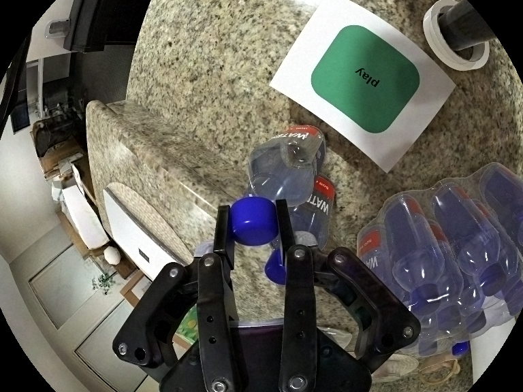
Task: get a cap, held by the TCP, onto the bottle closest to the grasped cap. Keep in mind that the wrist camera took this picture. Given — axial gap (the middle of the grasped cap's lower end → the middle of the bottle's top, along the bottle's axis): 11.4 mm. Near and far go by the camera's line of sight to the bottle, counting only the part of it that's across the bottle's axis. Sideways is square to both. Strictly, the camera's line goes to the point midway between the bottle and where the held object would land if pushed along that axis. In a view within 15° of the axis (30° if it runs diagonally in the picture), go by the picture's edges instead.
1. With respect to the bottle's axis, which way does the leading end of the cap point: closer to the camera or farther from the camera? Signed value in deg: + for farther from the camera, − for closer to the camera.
-3
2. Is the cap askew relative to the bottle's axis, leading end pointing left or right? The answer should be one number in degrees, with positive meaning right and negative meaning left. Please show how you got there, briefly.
Leading end at (253, 211)
20 mm back along its center line: (254, 237)
If it were straight, that would be at (238, 228)
The difference has a component of 18.2 px right
At about 1.67 px/mm, that's 18.2 / 1.67 = 10.9 mm
Its back end leans asin(10.9 / 20) = 33° that way, so its leading end points left
Answer: -33
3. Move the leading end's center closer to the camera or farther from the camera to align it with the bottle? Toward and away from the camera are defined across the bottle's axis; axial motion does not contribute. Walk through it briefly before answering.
Leading end at (253, 211), bottle at (259, 200)
Gap along the axis ≈ 11.4 mm
Pushed straight on, it lands at (259, 203)
Its miss has a component of 1.8 px farther from the camera
Scale that way ≈ 1.11 px/mm
Offset = 1.8 / 1.11 = 1.6 mm
Answer: Closer
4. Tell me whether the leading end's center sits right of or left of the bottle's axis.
Right
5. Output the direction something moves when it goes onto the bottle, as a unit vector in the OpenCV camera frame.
[0.39, -0.46, 0.80]
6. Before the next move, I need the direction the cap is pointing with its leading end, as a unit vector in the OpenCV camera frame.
[-0.08, -0.75, 0.65]
